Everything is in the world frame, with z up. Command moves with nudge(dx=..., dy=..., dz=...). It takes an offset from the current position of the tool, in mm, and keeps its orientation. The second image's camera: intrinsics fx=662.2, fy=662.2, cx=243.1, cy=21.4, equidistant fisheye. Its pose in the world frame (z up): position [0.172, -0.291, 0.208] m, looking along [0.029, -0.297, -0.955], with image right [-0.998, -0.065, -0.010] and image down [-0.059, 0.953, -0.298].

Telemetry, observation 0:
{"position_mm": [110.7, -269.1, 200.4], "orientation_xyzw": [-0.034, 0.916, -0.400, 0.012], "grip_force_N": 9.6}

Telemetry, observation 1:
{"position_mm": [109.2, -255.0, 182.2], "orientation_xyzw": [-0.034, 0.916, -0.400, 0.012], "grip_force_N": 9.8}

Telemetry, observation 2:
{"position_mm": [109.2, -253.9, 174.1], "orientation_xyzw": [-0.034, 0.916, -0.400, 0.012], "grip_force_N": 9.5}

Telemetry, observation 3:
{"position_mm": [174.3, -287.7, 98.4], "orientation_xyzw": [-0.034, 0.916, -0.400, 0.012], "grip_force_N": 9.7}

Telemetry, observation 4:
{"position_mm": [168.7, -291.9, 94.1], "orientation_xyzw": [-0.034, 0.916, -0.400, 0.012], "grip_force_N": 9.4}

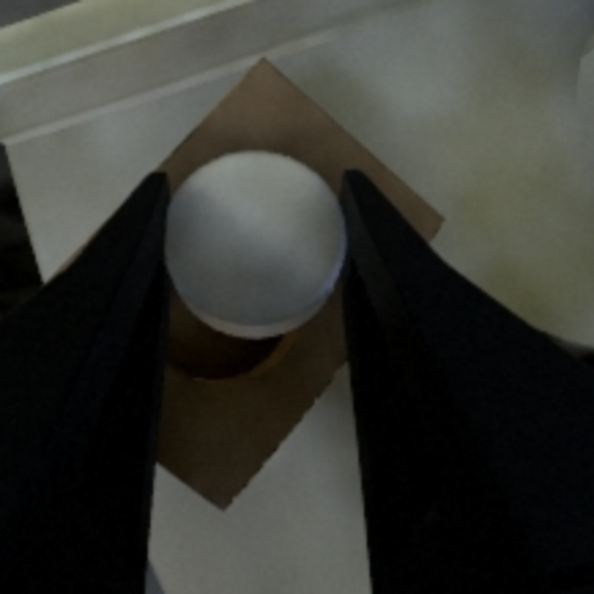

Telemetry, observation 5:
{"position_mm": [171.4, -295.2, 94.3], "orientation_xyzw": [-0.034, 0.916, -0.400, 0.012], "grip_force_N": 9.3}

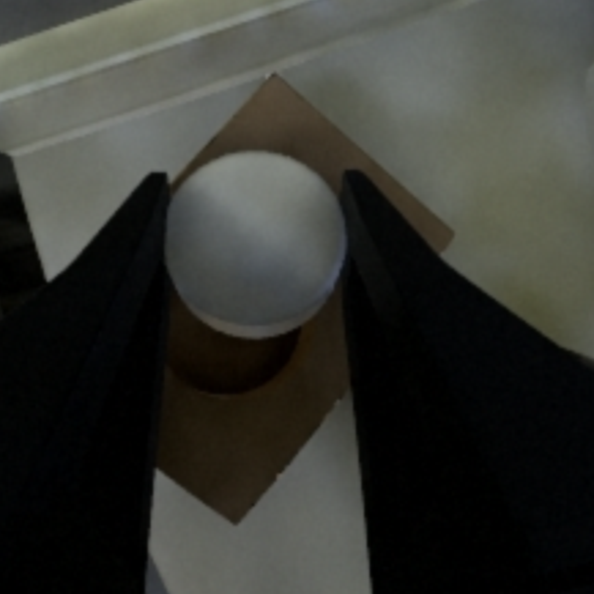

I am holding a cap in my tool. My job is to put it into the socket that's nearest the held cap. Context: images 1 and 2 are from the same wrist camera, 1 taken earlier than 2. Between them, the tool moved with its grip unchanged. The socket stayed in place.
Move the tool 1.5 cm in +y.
nudge(dx=0.0, dy=15.0, dz=0.0)
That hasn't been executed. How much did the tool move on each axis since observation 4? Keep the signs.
[2.7, -3.3, 0.2]
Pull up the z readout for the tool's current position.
94.3 mm
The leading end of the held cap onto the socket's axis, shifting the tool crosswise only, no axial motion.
nudge(dx=-1.6, dy=11.3, dz=1.4)
